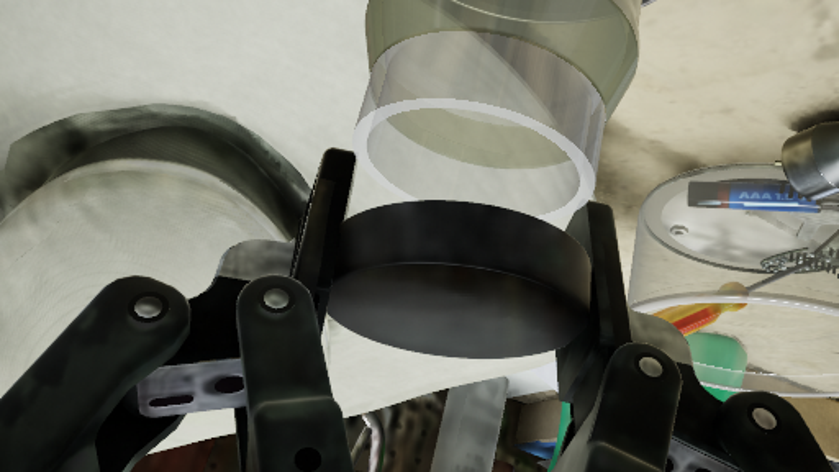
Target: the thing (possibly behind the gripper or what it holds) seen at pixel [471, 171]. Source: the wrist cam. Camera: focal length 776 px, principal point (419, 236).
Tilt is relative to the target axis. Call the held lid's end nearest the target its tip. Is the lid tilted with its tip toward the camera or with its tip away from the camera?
It's tilted 3° with its tip away from the camera.
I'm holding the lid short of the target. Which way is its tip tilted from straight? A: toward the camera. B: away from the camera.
B
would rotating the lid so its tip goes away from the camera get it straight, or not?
no
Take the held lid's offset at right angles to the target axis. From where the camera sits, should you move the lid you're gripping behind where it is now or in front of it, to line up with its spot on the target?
In front
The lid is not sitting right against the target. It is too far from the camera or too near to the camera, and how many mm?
Too far from the camera, by 25.7 mm.
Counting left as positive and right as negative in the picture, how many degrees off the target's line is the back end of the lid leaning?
-7°
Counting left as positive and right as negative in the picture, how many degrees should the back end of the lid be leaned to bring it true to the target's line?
7°
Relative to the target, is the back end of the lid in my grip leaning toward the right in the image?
Yes
